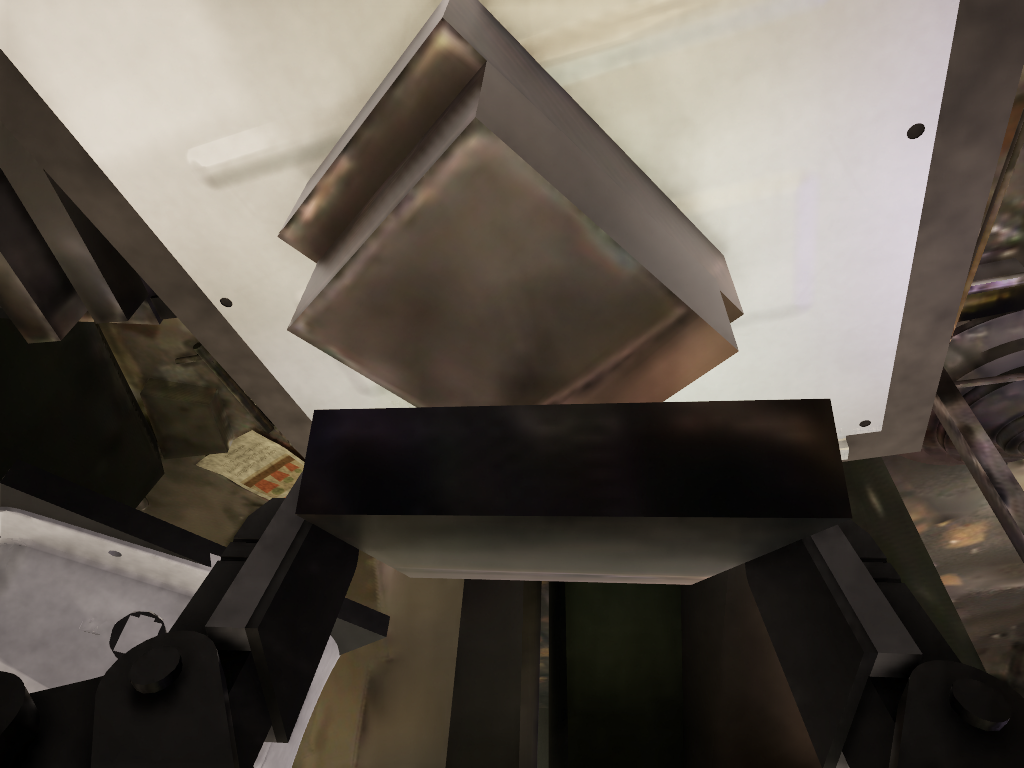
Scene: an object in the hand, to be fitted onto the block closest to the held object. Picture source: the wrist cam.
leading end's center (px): [552, 478]
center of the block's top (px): [518, 347]
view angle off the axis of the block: 42.7°
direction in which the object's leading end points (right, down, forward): [0.04, -0.92, 0.40]
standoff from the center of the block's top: 41.1 mm
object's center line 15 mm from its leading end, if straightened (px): [552, 545]
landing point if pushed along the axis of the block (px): [551, 341]
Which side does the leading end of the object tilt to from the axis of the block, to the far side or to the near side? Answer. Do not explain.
near side
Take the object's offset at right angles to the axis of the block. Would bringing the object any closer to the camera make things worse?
Yes
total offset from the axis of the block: 8.4 mm
